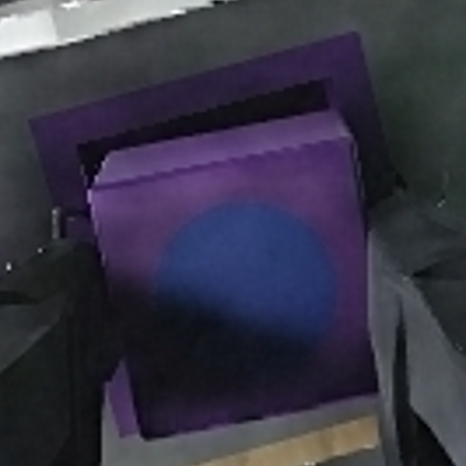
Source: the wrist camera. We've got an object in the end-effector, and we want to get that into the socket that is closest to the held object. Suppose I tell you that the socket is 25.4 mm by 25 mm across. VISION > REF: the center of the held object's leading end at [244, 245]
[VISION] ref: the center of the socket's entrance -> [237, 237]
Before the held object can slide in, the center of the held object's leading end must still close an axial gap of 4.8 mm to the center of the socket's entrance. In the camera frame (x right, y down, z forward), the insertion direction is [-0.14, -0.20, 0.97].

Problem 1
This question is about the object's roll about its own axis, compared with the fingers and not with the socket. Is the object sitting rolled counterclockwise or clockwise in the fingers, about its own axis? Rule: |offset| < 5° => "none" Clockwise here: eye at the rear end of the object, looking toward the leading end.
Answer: Counterclockwise

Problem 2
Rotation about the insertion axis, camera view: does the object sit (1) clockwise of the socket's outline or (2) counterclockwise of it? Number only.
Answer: 1

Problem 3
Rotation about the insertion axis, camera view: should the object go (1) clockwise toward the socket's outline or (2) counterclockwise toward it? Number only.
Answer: 2

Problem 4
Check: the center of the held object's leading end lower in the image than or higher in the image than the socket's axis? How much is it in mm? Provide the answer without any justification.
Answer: 0 mm

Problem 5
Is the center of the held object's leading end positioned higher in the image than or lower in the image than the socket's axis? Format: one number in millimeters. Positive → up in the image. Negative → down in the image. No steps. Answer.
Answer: 0

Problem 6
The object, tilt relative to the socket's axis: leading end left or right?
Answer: Right

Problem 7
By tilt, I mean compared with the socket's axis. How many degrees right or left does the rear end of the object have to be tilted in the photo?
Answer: 6° right.
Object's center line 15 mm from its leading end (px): [245, 276]
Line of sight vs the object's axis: 10°
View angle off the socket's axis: 12°
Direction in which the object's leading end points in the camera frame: [-0.04, -0.19, 0.98]
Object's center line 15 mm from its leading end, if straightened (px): [263, 276]
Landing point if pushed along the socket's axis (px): [239, 236]
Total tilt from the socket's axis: 6°
